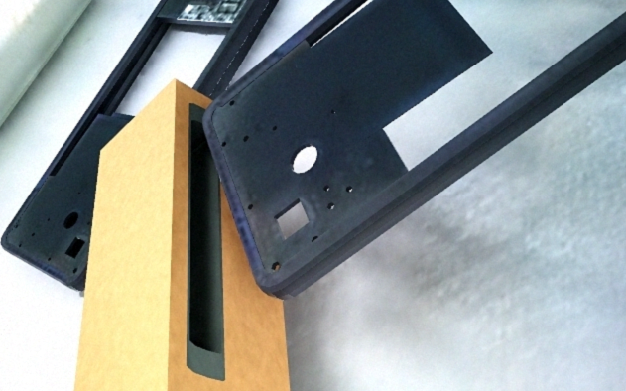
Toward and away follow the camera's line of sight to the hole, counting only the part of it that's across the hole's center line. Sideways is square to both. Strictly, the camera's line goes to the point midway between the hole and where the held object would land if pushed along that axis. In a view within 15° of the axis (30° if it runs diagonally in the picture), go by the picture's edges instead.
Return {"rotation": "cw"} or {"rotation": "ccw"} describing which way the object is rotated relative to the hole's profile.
{"rotation": "ccw"}
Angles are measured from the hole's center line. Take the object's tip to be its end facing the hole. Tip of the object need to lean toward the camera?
No
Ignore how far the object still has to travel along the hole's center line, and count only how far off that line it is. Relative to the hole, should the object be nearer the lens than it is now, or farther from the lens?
Nearer
